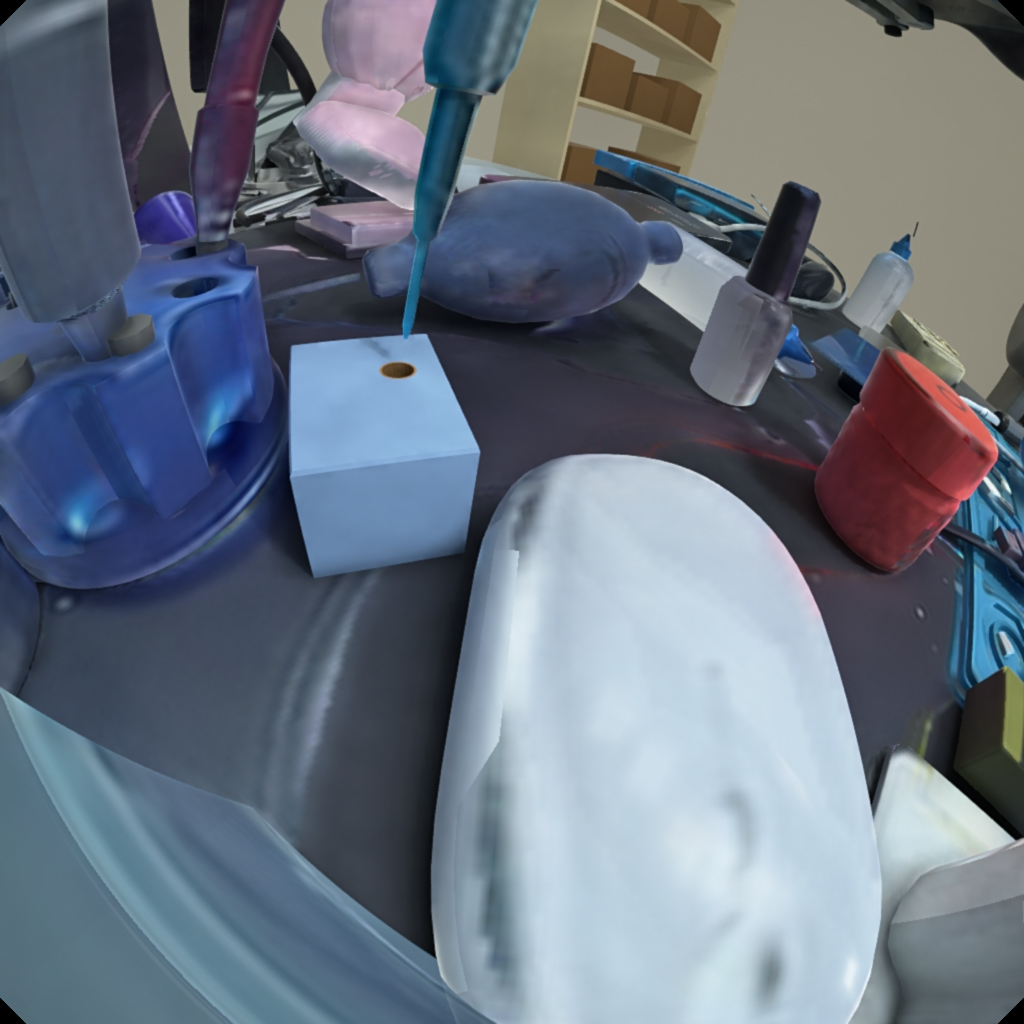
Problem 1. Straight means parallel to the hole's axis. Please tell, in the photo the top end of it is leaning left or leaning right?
right

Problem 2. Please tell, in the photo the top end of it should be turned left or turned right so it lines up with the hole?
left

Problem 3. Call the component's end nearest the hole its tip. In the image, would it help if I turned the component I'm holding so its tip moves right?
Yes

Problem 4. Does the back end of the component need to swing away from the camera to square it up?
No

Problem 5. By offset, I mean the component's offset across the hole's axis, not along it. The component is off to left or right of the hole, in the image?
Right

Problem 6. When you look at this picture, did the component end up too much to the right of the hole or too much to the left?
right

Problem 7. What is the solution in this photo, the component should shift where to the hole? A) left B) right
A

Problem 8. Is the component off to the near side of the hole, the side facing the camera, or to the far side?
far

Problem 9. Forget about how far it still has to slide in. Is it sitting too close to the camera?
No

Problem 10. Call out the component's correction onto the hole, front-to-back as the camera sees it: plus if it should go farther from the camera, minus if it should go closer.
-1.8 mm
